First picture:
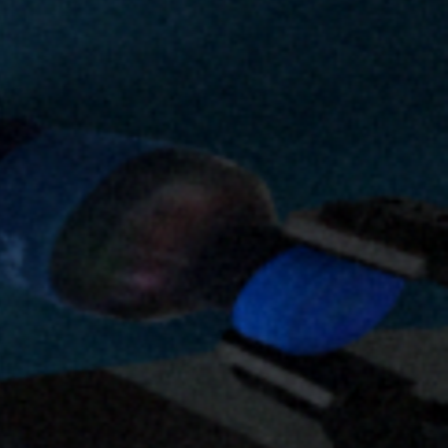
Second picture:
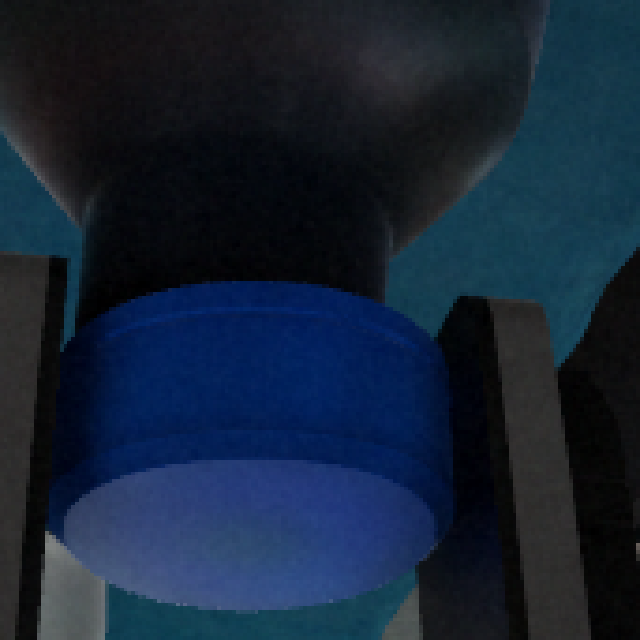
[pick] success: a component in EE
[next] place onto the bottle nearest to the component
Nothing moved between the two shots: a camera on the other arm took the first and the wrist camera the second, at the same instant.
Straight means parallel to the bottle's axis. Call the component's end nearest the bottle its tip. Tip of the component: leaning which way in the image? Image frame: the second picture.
Left

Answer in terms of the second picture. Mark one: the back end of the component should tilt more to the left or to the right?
left

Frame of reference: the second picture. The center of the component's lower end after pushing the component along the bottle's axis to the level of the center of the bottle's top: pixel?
(253, 355)

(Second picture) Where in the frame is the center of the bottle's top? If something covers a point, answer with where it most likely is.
(224, 364)

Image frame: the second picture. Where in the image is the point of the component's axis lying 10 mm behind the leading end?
(252, 489)

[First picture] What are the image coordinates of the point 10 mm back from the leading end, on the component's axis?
(329, 301)

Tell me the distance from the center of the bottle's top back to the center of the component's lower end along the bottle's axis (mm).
3.3 mm

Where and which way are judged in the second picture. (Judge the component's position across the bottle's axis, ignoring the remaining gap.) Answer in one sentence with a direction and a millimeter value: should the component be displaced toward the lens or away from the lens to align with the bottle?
It should be displaced 2.0 mm away from the lens.

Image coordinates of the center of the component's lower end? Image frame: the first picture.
(294, 288)

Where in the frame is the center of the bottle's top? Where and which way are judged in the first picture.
(279, 278)

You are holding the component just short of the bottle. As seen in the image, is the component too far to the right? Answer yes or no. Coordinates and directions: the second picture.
Yes

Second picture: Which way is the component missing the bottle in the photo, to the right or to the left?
It's missing it to the right.

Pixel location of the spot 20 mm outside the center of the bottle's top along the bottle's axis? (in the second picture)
(205, 569)

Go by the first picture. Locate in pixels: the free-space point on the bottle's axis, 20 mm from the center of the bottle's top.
(351, 300)

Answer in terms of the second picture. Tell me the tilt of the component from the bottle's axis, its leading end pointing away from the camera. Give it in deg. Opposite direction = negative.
+1

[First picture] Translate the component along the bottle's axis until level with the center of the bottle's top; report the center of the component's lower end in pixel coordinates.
(283, 284)

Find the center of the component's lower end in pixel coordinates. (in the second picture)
(250, 387)
